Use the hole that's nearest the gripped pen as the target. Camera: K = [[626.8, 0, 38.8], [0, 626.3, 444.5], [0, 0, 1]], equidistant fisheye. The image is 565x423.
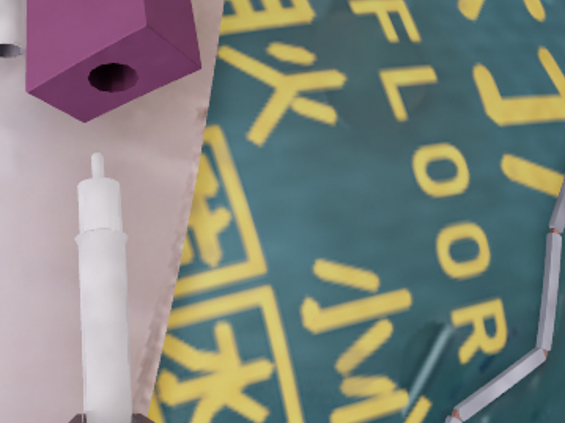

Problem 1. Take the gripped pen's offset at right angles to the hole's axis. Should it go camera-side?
No.
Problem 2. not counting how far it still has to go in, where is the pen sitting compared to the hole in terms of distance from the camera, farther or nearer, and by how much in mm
nearer, 2.9 mm
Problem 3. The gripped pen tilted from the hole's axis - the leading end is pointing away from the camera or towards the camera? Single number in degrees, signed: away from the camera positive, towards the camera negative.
-5
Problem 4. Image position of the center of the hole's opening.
(113, 78)
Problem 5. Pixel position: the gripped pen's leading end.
(96, 153)
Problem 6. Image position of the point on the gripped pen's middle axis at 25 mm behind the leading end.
(102, 254)
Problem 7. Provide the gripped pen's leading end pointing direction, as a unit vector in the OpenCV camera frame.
[-0.03, -1.00, -0.01]
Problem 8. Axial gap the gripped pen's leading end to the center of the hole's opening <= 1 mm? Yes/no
no
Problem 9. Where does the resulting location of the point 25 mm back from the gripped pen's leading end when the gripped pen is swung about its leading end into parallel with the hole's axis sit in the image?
(100, 251)
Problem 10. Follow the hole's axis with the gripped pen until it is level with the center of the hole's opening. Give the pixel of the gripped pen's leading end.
(93, 71)
